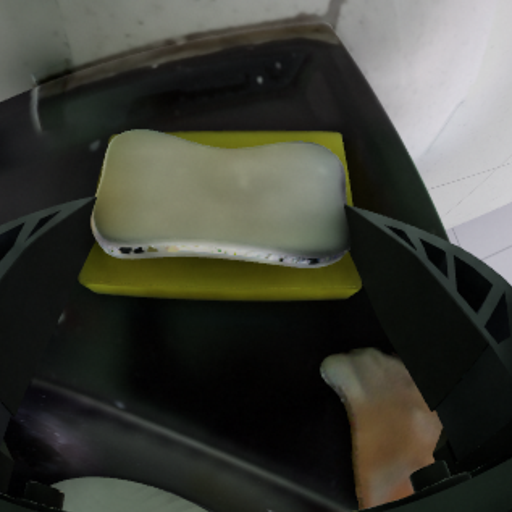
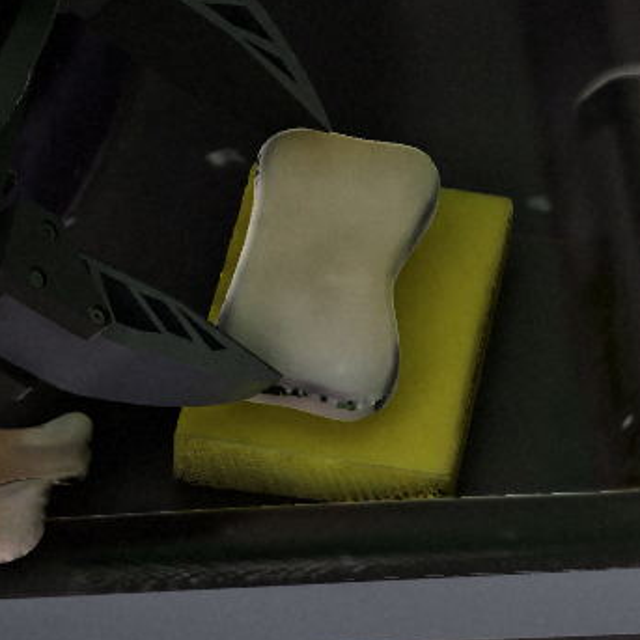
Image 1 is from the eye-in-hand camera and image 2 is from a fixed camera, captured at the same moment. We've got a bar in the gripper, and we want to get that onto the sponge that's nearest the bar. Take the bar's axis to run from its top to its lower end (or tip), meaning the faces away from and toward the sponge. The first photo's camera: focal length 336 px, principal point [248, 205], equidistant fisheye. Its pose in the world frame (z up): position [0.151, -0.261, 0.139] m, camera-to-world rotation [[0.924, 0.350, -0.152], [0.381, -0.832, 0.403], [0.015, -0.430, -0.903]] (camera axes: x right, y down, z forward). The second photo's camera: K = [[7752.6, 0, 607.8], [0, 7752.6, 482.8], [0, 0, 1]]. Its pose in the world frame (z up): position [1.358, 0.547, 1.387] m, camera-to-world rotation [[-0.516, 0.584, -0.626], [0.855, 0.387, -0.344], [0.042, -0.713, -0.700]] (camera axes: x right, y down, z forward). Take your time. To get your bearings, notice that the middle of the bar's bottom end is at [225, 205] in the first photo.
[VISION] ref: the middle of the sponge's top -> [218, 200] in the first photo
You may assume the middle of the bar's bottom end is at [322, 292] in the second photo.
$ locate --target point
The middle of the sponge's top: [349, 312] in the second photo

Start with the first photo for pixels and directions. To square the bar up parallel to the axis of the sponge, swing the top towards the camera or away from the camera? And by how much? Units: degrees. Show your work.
Lower end at [225, 205]
10 mm back along its center line: [227, 190]
If it were straight, that would be at [224, 192]
The difference has a component of 1.6 px away from the camera
At about 2.7 px/mm, that's 1.6 / 2.7 = 0.6 mm
Its top leans asin(0.6 / 10) = 3° that way, so its lower end points towards the camera
Final answer: 3 deg towards
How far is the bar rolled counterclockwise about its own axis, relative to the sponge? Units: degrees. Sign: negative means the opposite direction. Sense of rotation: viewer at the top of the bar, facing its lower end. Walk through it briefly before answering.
Across its lower end, its midline runs from [110, 200] to [337, 211]
Matched to the sponge, that would run from [111, 199] to [337, 211]
So it's rolled about 0°
Final answer: 0
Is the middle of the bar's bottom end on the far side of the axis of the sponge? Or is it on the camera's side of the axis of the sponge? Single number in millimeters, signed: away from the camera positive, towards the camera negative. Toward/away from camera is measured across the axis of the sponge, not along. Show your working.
The first photo: lower end at [225, 205], sponge at [218, 200]
The second photo: lower end at [322, 292], sponge at [349, 312]
Let g be the gap along the axis, d the offset away from the first photo's camera, and s the offset to the right in the first photo
s ≈ 2.4 mm
In the first photo it looks -2.2 mm out along the axis: 0.45 g + 0.89 d - 0.02 s = -2.2
In the second photo it looks 4.9 mm out along the axis: 0.73 g - 0.68 s = 4.9
Solving: g = 8.9 mm, d = -6.9 mm
Final answer: -6.9
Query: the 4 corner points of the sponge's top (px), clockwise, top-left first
[107, 131], [341, 130], [364, 290], [75, 285]
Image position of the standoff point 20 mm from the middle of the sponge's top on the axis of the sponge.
[214, 174]
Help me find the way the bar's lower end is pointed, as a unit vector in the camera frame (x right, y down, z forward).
[-0.11, 0.50, 0.86]
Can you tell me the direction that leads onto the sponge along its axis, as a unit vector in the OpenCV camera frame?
[-0.01, 0.43, 0.90]
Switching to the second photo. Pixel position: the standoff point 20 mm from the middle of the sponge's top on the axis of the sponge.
[350, 255]
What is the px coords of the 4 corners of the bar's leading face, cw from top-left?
[267, 157], [435, 188], [380, 430], [207, 398]
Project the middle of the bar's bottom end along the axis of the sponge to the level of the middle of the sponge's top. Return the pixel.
[322, 317]
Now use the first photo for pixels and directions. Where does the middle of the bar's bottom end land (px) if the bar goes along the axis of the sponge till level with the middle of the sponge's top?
[226, 216]
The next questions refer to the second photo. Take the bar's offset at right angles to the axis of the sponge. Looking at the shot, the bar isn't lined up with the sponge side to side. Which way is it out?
Left
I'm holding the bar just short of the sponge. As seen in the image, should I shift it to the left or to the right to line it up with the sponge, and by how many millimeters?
To the right, 6.8 mm
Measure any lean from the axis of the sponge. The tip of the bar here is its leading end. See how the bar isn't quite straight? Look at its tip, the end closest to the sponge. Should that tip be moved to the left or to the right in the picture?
Right
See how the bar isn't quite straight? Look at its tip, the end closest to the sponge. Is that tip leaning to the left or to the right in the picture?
Left
